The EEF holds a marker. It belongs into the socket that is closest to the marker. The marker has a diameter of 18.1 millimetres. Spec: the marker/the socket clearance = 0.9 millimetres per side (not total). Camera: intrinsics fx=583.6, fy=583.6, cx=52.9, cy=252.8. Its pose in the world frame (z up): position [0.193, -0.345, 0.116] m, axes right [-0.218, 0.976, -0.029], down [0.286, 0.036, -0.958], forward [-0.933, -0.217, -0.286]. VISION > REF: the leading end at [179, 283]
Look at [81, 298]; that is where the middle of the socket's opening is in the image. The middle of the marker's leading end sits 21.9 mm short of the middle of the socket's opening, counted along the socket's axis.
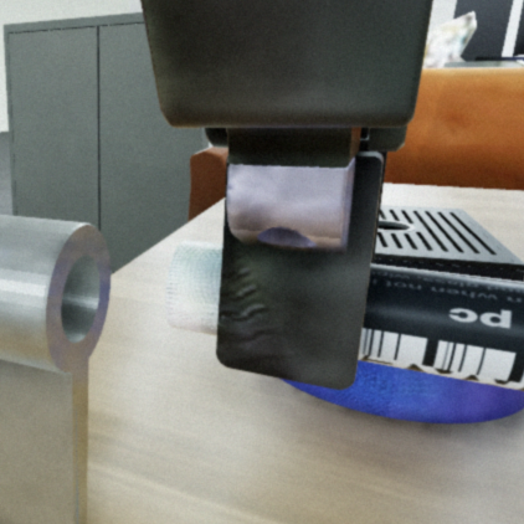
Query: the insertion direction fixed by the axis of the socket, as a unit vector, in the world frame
[-0.27, -0.96, 0.00]

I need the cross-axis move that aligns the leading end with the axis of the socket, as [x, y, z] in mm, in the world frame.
[0.7, -0.2, -6.5]

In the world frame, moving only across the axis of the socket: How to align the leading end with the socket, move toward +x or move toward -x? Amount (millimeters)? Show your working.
Move toward the bottom of the picture ≈ 6.3 mm, along [0.36, -0.10, -0.93]
Move away from the viewer ≈ 1.7 mm, along [-0.89, 0.25, -0.37]
x: 6.3 × 0.36 + 1.7 × -0.89 = 0.8 mm
Answer: 0.8 mm +x

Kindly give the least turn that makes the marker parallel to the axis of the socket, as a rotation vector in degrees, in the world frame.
[0, 0, 1]

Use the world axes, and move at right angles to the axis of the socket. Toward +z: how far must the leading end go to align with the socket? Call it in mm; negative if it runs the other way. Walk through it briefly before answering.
Move toward the bottom of the picture ≈ 6.3 mm, along [0.36, -0.10, -0.93]
Move away from the viewer ≈ 1.7 mm, along [-0.89, 0.25, -0.37]
z: 6.3 × -0.93 + 1.7 × -0.37 = -6.5 mm
Answer: -6.5

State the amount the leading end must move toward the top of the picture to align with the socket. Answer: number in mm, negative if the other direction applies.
-6.3

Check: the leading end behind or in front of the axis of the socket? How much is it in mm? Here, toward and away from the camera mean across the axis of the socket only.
1.7 mm in front

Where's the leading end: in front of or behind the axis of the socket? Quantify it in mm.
1.7 mm in front

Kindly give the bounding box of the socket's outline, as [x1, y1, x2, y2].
[61, 254, 99, 342]

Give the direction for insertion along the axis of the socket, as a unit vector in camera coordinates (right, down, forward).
[-0.88, -0.11, 0.46]

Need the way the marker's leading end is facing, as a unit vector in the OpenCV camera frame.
[-0.87, -0.12, 0.48]

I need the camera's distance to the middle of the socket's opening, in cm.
13.2 cm

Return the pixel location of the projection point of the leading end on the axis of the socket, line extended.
[177, 314]
